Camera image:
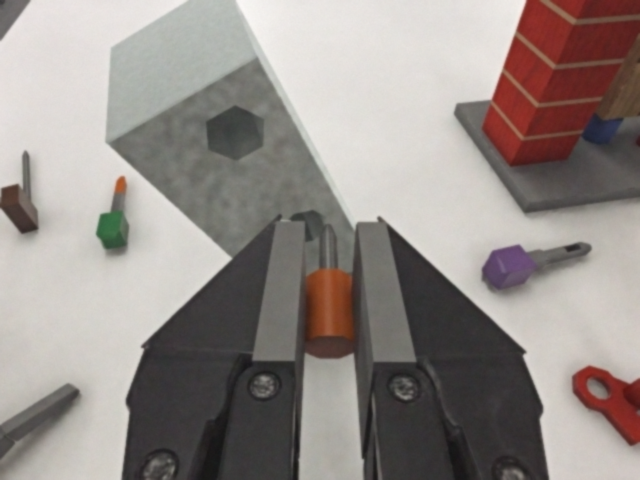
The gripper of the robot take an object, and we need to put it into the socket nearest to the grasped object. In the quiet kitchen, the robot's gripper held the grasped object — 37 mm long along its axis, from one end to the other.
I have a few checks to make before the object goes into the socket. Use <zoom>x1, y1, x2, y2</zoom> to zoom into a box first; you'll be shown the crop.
<zoom>230, 130, 490, 390</zoom>
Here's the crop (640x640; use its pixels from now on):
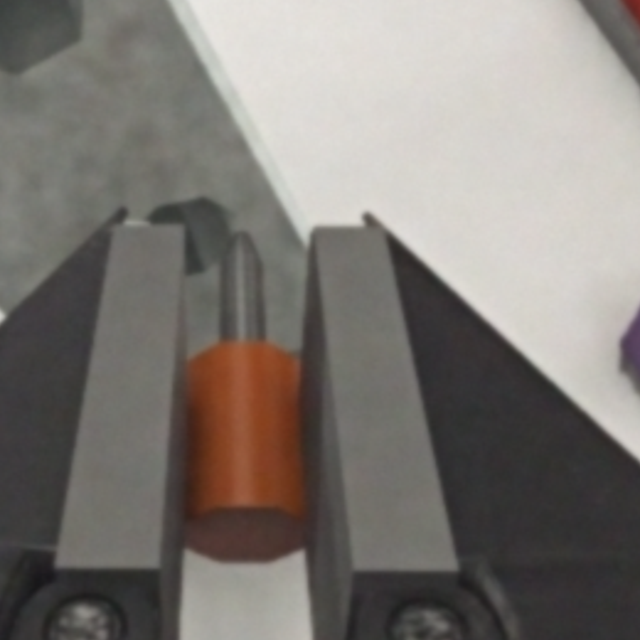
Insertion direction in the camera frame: [-0.29, -0.73, 0.62]

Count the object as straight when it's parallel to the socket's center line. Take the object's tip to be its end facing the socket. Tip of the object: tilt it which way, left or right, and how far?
17° to the left
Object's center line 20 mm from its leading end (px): (243, 381)
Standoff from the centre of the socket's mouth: 4.2 mm
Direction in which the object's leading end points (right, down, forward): [0.00, -0.77, 0.64]

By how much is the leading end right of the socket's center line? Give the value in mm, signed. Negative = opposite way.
6.6

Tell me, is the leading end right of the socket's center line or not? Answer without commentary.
Yes

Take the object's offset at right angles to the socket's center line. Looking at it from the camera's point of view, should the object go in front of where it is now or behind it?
behind
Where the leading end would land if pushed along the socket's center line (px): (230, 209)
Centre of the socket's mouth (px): (182, 240)
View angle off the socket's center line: 49°
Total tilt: 17°
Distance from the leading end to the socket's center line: 6.9 mm
